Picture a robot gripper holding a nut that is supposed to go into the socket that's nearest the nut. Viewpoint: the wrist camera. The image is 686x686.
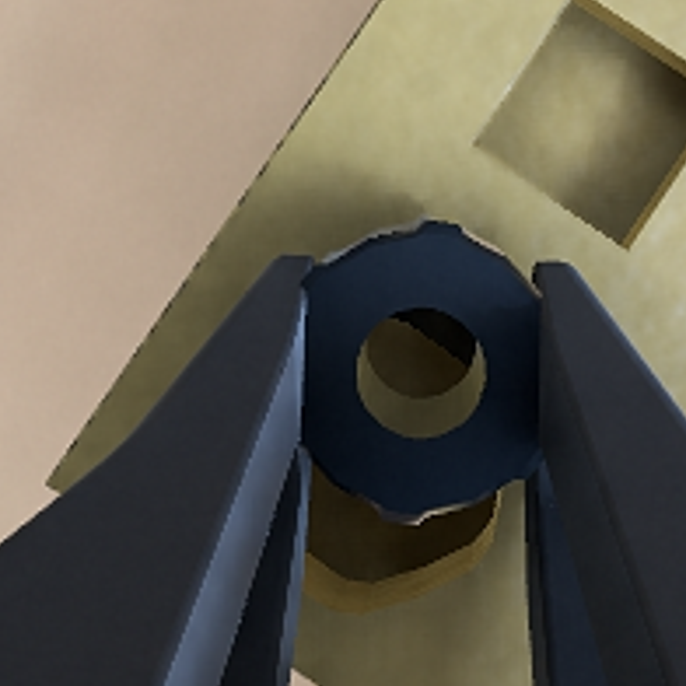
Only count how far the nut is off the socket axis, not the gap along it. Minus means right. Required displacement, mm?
4.7 mm
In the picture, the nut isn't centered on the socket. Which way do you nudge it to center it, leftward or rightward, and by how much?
Leftward, 4.7 mm
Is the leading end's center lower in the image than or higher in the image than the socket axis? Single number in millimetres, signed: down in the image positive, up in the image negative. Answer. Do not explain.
-10.4
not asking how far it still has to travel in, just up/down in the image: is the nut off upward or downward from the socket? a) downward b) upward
b
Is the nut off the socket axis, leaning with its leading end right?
No
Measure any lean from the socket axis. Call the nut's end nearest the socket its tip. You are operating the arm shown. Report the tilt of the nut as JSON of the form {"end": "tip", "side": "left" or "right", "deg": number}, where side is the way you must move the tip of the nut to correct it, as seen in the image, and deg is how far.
{"end": "tip", "side": "right", "deg": 4}
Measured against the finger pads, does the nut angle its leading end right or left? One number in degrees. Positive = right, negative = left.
0
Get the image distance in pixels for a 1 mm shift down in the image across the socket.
12.2
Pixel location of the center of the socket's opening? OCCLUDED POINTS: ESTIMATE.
(367, 463)
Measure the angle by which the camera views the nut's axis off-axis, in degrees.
8°
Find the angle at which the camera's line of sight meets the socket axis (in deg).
12°
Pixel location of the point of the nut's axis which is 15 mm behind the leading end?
(421, 370)
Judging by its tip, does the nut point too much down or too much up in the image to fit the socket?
up
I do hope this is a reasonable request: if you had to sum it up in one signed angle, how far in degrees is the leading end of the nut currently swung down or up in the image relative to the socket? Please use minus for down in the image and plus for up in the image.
+2°
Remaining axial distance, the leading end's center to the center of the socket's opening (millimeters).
Unclear when looking along the axis: probably 0 to 9 mm. A look from the side would settle it.
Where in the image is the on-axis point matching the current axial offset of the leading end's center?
(365, 468)
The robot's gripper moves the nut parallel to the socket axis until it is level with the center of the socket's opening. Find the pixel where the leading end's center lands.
(422, 338)
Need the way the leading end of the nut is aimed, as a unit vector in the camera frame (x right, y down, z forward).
[-0.01, 0.08, 1.00]
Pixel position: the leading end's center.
(421, 341)
